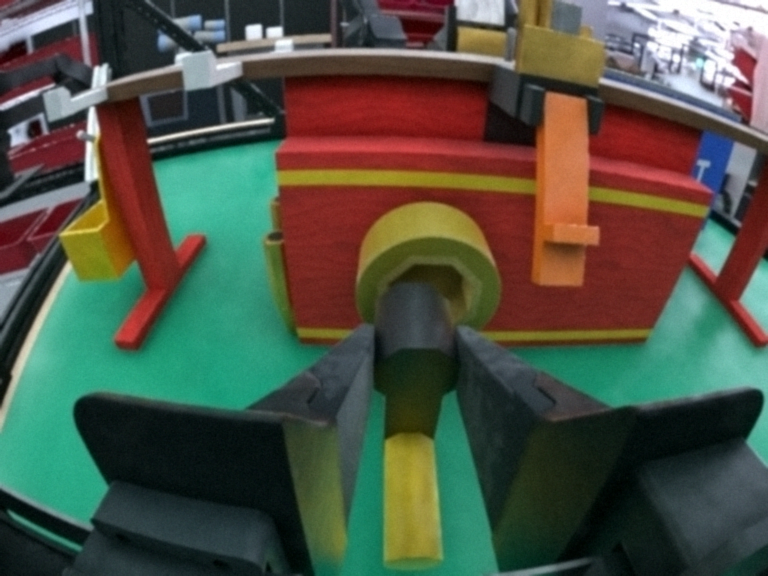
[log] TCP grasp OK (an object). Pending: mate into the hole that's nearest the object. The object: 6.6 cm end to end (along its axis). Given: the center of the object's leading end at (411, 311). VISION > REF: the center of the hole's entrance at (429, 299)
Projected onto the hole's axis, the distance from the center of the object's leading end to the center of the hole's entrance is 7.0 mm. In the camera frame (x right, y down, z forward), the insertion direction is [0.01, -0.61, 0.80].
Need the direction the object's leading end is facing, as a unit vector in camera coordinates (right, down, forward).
[0.00, -0.58, 0.81]

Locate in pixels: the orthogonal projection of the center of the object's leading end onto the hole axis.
(431, 314)

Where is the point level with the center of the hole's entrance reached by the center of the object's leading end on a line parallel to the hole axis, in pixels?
(410, 297)

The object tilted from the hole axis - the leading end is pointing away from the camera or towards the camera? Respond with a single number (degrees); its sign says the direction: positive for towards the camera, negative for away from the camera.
-1

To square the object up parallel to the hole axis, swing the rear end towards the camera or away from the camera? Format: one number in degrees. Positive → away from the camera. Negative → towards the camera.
1

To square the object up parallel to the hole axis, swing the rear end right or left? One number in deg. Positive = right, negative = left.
-1

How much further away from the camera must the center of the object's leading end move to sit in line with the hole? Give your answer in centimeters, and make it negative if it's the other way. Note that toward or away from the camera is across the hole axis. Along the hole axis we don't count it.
0.18

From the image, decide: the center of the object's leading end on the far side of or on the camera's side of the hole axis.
Camera's side

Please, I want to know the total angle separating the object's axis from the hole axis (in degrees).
2°
